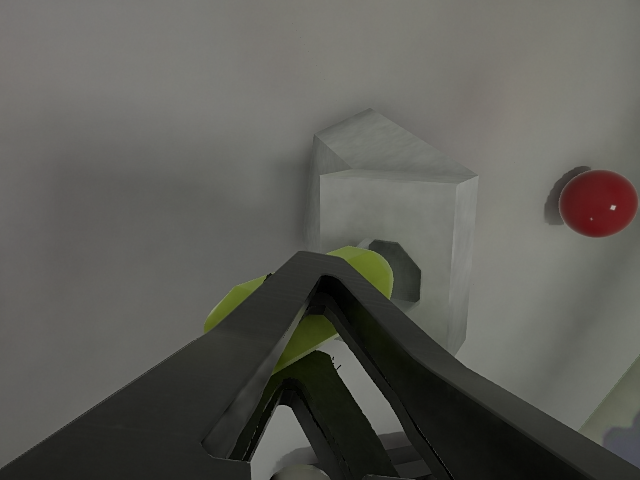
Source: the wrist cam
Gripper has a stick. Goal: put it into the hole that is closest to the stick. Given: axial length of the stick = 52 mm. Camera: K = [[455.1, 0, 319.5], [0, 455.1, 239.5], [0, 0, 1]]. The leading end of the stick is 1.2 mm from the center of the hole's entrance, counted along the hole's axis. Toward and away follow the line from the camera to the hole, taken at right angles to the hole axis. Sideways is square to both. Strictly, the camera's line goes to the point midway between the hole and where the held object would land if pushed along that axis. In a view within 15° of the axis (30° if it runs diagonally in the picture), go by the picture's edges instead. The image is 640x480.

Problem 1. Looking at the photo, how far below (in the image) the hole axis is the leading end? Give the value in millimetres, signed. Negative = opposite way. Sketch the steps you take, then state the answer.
Leading end at (373, 274), hole at (380, 280)
Gap along the axis ≈ 1.2 mm
Pushed straight in, it lands at (375, 273)
Its miss has a component of 8.3 px toward the top of the picture
Scale that way ≈ 3.61 px/mm
Offset = 8.3 / 3.61 = 2.3 mm
So: -2.3

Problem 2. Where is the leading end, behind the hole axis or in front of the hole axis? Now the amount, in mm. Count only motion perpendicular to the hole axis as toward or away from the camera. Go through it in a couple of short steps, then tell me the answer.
Leading end at (373, 274), hole at (380, 280)
Gap along the axis ≈ 1.2 mm
Pushed straight in, it lands at (375, 273)
Its miss has a component of 0.2 px away from the viewer
Scale that way ≈ 3.1 px/mm
Offset = 0.2 / 3.1 = 0.1 mm
So: 0.1 mm behind

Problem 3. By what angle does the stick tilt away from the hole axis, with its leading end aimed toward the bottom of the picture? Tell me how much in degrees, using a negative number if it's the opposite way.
5

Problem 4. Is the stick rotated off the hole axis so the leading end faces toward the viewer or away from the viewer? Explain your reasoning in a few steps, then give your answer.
If it were straight, the stick would be seen about 30° from end-on
It's seen about 38° from end-on
Its tail end leans 38 - 30 = 8° away from the viewer, so its leading end points toward the viewer
So: Toward
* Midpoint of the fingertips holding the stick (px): (303, 309)
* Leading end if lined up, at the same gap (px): (378, 281)
